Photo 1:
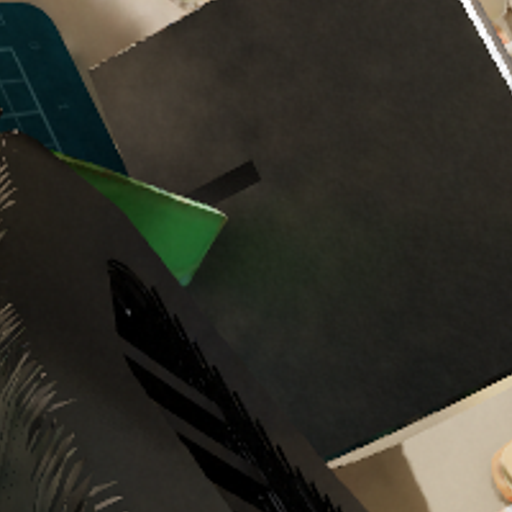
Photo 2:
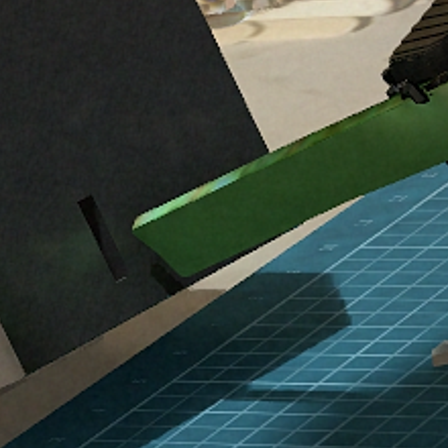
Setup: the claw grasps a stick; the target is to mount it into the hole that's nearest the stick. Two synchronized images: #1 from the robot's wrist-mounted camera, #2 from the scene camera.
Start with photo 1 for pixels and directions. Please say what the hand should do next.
Roll the stick 33° clockwise, as seen from its back end. Move the stick 6.9 mm up in the image and 0.7 mm away from the camera. Then slide it straight in.
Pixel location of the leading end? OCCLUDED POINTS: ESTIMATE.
(202, 248)
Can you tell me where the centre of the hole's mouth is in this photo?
(217, 190)
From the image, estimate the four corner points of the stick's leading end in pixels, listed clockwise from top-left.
(217, 209), (230, 217), (187, 286), (174, 278)
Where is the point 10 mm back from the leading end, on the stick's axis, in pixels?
(165, 239)
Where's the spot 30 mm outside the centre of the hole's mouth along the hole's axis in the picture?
(93, 148)
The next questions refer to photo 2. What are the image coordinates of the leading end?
(157, 249)
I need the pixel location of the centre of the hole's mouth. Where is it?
(103, 238)
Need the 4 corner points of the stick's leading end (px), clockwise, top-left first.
(131, 220), (187, 266), (183, 278), (127, 231)
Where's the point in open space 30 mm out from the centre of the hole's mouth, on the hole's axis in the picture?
(283, 159)
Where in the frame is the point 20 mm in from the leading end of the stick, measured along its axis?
(273, 195)
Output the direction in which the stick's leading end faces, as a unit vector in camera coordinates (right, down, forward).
[-0.65, 0.32, 0.68]
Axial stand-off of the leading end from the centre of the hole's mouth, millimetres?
1.6 mm
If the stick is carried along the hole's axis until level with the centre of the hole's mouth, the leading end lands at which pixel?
(148, 253)
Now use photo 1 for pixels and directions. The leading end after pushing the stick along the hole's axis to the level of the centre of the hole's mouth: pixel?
(207, 249)
